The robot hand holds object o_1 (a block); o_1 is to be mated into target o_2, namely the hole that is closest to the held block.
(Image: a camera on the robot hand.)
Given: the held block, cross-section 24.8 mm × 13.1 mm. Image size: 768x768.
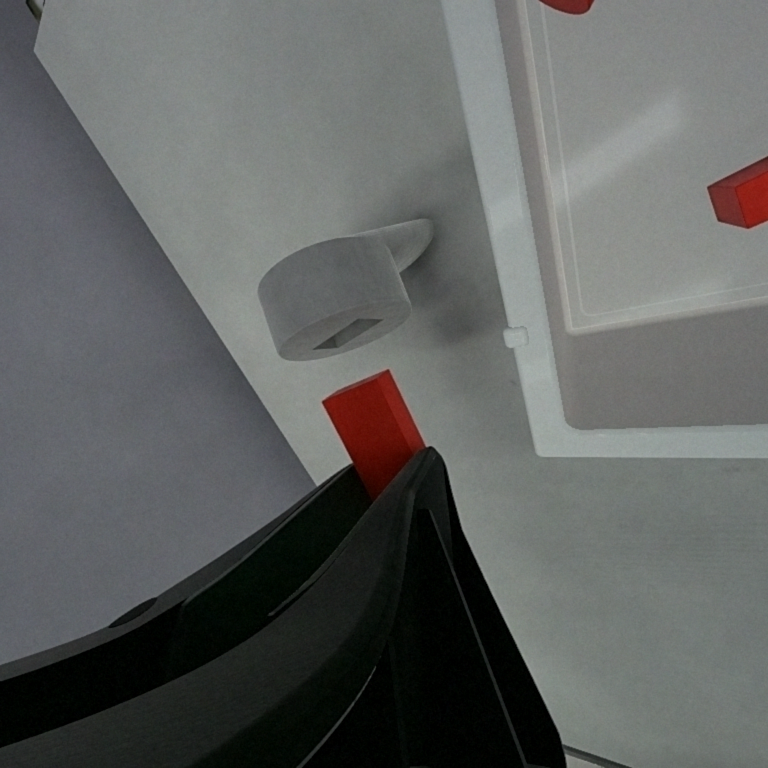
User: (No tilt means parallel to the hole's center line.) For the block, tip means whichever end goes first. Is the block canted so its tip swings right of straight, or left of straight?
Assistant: Left
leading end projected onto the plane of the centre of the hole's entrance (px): (338,338)
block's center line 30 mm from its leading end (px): (390,455)
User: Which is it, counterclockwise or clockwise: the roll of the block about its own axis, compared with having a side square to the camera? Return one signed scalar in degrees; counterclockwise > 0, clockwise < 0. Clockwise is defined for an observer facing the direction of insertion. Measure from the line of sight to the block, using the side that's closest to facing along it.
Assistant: 31
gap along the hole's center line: 18.6 mm
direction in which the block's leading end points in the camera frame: [-0.43, -0.89, -0.14]
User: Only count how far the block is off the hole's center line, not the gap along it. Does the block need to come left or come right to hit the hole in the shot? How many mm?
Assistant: Right, 3.7 mm
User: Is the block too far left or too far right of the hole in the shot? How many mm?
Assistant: Left, 3.7 mm
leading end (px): (354,384)
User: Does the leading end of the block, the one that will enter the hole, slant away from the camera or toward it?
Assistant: toward
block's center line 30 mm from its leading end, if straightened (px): (383,463)
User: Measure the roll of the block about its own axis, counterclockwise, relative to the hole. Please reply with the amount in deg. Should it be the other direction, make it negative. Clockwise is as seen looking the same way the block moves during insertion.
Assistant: -10
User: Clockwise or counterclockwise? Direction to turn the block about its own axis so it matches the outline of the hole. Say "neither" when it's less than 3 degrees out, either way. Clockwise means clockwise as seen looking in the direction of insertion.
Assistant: counterclockwise
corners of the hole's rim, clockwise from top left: (311,349), (358,318), (384,319), (338,348)
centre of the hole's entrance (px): (347,334)
